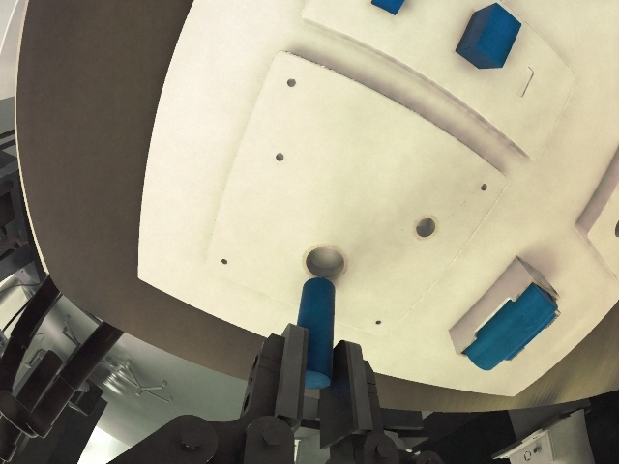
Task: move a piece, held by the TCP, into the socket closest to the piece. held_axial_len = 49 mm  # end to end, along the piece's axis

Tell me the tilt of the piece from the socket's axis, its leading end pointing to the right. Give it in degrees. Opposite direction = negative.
-0.8
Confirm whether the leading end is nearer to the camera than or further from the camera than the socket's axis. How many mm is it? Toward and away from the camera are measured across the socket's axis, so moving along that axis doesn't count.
further, 12 mm
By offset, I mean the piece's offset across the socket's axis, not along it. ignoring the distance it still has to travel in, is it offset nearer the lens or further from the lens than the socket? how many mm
further from the lens, 12 mm
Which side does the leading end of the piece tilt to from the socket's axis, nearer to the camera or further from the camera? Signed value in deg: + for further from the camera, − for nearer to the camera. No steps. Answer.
-1.7
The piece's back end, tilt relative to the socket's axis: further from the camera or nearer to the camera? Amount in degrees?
further, 1.7 degrees
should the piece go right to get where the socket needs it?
yes
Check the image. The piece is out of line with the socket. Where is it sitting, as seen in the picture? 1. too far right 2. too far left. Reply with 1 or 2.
2
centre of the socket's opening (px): [325, 263]
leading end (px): [319, 289]
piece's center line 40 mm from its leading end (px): [312, 360]
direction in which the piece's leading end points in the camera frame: [0.09, -0.51, 0.85]
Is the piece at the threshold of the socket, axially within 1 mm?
no
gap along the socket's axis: 6 mm
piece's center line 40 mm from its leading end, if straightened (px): [310, 358]
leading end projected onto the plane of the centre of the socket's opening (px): [319, 281]
